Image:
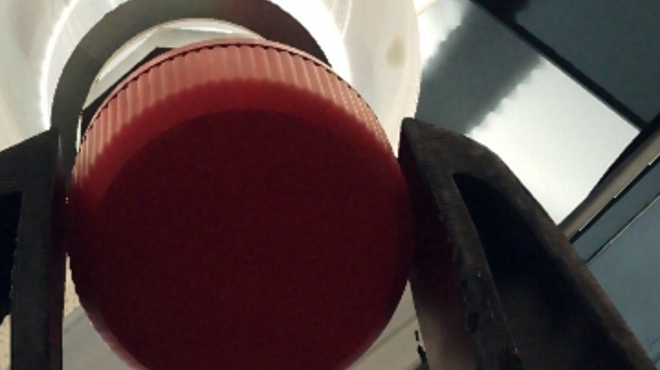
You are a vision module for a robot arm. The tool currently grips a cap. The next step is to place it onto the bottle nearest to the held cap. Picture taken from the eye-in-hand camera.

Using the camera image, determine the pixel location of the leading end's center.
(231, 196)
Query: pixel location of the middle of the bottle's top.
(196, 168)
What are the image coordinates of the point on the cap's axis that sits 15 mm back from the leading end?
(241, 251)
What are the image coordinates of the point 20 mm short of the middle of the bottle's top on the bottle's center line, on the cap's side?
(194, 223)
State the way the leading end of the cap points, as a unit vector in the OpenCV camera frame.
[0.01, -0.39, 0.92]
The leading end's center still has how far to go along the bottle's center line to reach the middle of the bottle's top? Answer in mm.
Hard to tell when looking along the axis: about 0 to 12 mm. A side view would settle it.
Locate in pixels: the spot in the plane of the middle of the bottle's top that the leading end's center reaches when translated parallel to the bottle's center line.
(230, 179)
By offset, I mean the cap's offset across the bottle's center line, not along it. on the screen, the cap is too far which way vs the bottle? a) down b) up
a
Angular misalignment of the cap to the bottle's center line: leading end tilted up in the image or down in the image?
up
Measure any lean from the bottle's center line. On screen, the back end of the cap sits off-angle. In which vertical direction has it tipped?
Down
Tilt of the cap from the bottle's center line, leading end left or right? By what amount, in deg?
left, 2°
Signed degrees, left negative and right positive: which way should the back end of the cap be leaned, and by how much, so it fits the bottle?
-2°
